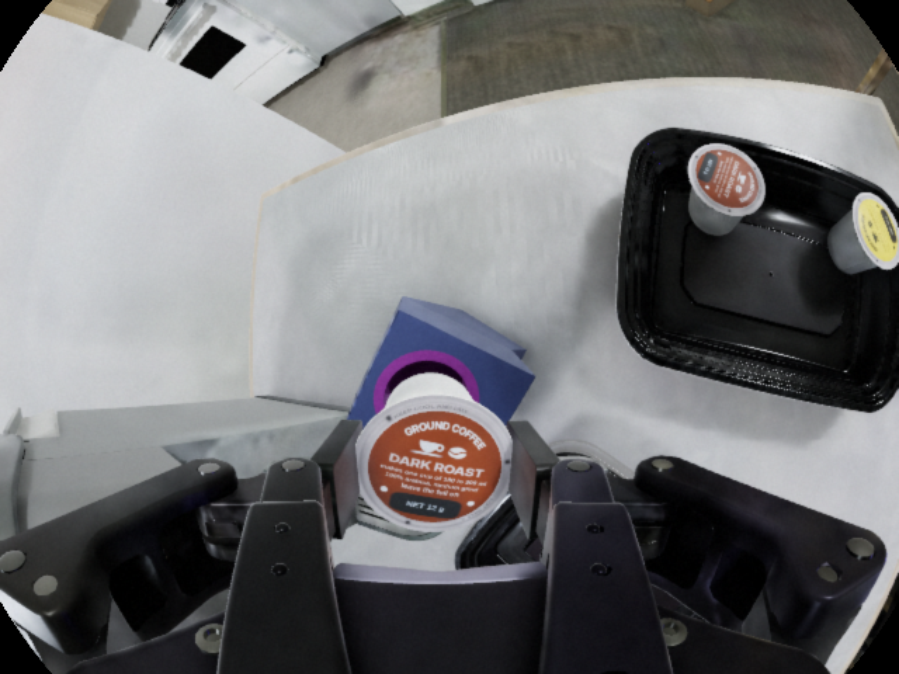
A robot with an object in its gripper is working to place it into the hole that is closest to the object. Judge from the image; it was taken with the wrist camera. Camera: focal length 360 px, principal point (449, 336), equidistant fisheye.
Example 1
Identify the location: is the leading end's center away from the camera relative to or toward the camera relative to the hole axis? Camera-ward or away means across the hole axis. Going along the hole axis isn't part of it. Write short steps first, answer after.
Leading end at (429, 414), hole at (426, 401)
Gap along the axis ≈ 27.1 mm
Pushed straight in, it lands at (427, 389)
Its miss has a component of 11.4 px toward the camera
Scale that way ≈ 1.87 px/mm
Offset = 11.4 / 1.87 = 6.1 mm
Final answer: toward
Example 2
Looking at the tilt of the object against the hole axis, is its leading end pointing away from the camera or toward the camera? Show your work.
Leading end at (429, 414)
30 mm back along its center line: (433, 448)
If it were straight, that would be at (433, 452)
The difference has a component of 3.6 px toward the camera
At about 2.45 px/mm, that's 3.6 / 2.45 = 1.5 mm
Its rear end leans asin(1.5 / 30) = 3° that way, so its leading end points away from the camera
Final answer: away
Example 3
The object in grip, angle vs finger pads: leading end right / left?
left
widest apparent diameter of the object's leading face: 89 px
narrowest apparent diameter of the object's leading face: 80 px
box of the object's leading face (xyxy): [385, 372, 473, 452]
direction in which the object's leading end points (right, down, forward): [-0.09, -0.19, 0.98]
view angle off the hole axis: 24 deg
